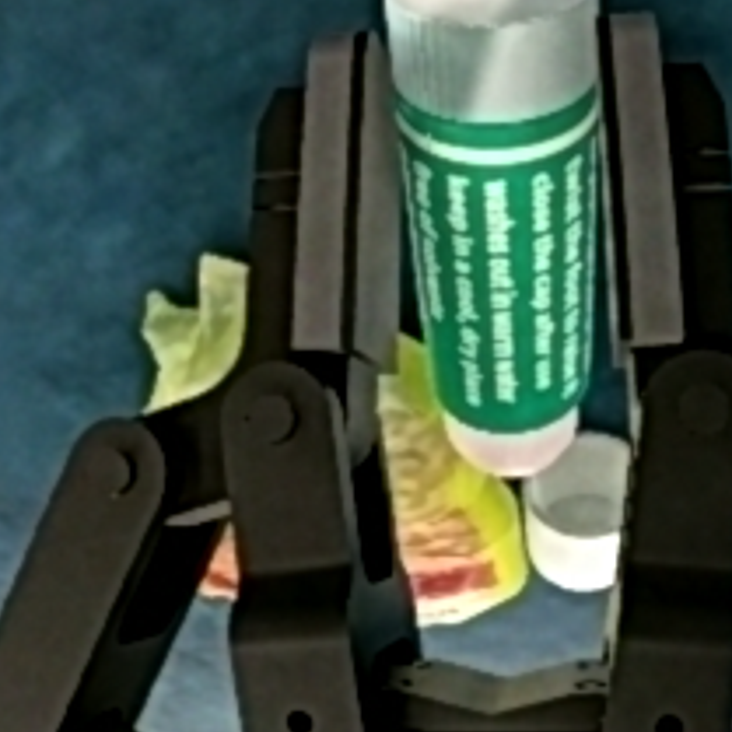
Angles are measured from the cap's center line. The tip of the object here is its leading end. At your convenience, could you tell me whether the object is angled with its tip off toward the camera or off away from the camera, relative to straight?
Toward

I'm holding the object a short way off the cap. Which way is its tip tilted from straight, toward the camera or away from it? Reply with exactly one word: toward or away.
toward

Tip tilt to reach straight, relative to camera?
3° away from the camera.

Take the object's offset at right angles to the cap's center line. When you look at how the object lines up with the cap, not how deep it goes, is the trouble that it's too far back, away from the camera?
No

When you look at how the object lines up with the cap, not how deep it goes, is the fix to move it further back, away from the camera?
Yes

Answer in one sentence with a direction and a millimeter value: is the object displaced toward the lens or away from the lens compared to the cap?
It is displaced 8.7 mm toward the lens.

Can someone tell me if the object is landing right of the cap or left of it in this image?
It's landing left of it.

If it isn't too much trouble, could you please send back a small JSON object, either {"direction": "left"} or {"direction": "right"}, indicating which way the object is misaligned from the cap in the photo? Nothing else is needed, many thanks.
{"direction": "left"}
